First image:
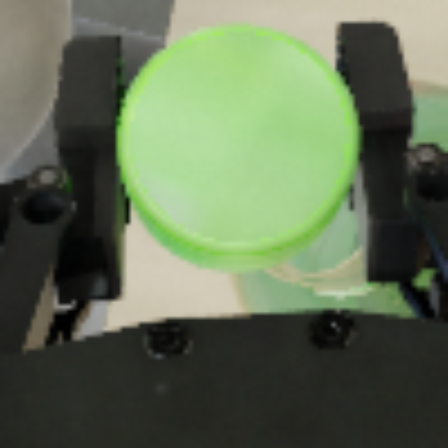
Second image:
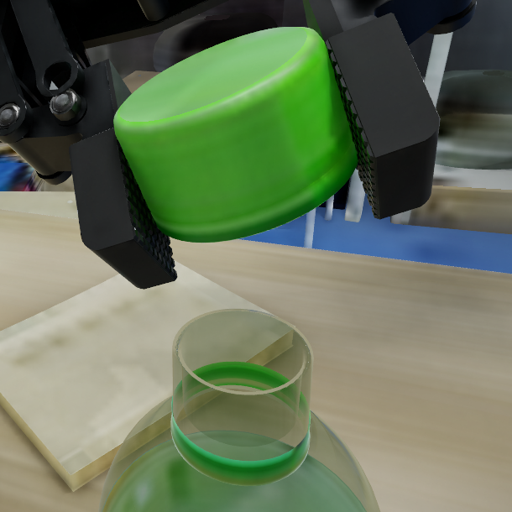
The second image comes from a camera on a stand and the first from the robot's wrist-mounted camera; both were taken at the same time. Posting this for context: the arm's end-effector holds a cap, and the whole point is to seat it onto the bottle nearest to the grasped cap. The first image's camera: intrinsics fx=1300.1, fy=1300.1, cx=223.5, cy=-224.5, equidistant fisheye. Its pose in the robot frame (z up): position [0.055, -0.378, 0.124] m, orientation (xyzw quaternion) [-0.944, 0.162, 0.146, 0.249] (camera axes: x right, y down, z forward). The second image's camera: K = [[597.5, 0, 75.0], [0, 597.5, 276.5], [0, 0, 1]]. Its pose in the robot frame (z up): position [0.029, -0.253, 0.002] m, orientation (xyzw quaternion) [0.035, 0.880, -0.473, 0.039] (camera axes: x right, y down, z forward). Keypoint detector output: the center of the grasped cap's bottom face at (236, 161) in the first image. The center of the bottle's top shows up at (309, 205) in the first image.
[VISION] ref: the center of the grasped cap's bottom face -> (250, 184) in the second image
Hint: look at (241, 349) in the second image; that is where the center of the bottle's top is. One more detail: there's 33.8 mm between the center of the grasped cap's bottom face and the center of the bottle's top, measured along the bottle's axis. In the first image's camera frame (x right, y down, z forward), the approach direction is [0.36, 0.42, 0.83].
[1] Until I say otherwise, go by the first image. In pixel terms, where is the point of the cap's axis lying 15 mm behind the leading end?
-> (235, 138)
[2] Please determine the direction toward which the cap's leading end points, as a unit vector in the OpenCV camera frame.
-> [0.01, 0.47, 0.88]
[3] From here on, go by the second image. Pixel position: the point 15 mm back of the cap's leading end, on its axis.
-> (217, 91)
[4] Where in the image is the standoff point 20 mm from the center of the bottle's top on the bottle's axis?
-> (247, 256)
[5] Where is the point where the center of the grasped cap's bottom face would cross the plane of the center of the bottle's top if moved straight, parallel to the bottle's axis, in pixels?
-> (239, 355)
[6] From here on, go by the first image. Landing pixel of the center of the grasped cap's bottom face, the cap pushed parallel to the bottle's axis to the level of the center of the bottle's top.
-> (311, 195)
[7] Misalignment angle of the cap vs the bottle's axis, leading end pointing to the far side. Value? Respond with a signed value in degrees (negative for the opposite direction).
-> 18
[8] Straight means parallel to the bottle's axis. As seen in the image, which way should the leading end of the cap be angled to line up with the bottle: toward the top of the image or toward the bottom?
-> top
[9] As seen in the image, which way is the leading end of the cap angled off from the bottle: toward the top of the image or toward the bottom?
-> bottom
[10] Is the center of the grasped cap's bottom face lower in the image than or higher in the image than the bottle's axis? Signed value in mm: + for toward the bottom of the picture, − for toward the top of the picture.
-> -2
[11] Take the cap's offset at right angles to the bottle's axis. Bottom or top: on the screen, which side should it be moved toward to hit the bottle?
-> bottom
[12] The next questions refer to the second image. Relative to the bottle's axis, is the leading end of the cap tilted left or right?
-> right
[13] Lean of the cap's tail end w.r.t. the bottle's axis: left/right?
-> left
